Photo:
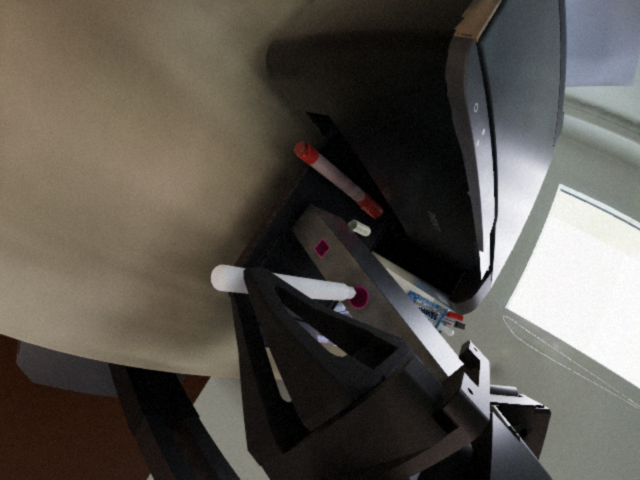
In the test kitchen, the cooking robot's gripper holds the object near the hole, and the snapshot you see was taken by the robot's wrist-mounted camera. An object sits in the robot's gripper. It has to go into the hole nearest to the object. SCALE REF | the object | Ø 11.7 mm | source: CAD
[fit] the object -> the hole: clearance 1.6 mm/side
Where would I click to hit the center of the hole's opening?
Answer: [358, 297]
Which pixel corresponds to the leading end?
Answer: [355, 293]
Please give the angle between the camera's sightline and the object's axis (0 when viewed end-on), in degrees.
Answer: 31
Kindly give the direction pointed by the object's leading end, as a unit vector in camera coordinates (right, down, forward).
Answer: [0.61, 0.19, 0.77]
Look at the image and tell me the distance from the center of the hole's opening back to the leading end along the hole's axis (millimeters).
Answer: 1
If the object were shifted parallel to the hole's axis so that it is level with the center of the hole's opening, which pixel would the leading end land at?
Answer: [355, 293]
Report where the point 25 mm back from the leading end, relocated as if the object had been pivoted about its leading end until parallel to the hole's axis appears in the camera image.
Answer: [335, 291]
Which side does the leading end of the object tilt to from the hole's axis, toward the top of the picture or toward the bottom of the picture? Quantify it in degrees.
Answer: 0 deg
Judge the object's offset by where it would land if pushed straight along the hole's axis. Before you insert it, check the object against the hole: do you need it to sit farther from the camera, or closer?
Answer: Closer
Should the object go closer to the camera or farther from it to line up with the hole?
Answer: Closer
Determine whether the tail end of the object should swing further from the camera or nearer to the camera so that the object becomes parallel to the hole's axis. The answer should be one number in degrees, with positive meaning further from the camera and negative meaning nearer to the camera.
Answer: 0
